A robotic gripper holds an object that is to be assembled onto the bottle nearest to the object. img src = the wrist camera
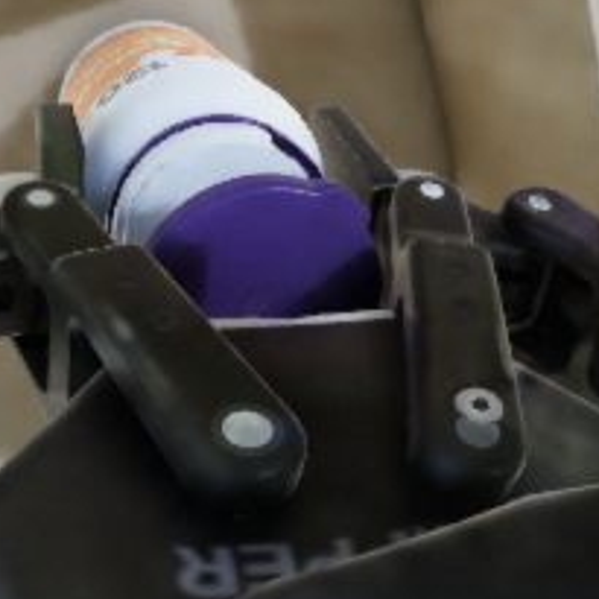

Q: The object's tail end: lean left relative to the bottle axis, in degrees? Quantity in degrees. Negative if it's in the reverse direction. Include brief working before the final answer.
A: Leading end at (256, 293)
10 mm back along its center line: (275, 324)
If it were straight, that would be at (274, 324)
The difference has a component of 0.8 px right
At about 6.86 px/mm, that's 0.8 / 6.86 = 0.1 mm
Its tail end leans asin(0.1 / 10) = 1° that way, so its leading end points left
Final answer: -1
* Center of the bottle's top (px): (227, 241)
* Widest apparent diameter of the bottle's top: 206 px
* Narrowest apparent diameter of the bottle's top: 182 px
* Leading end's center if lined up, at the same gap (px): (257, 290)
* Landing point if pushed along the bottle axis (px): (226, 244)
